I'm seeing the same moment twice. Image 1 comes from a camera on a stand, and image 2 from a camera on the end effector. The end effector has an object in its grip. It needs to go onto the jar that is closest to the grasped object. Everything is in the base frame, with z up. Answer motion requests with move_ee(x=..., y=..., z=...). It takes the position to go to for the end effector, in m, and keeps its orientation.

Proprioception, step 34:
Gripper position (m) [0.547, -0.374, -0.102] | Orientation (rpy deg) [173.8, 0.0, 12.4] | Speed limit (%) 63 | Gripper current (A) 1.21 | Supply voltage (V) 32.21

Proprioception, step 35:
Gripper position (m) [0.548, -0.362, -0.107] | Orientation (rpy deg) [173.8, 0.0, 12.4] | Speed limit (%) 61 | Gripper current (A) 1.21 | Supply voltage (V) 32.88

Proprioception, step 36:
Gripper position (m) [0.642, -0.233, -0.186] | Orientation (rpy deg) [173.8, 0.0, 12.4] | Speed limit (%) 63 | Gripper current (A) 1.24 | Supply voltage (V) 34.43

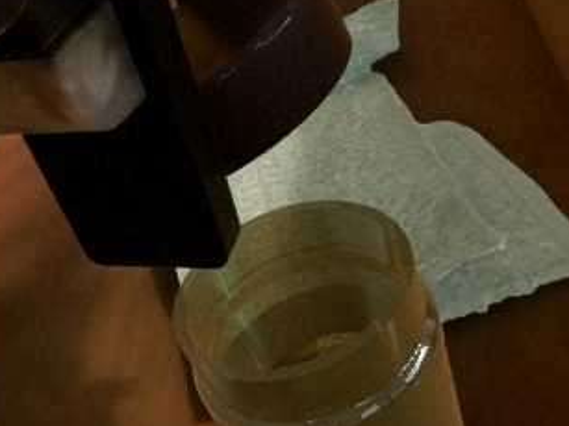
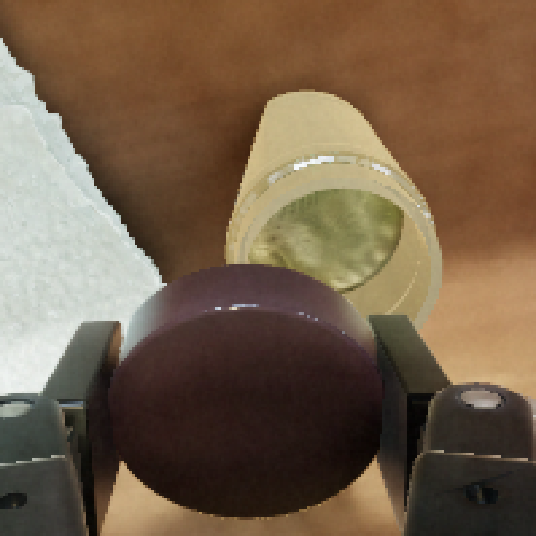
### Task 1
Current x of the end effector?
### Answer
0.642 m
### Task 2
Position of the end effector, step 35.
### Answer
[0.548, -0.362, -0.107]
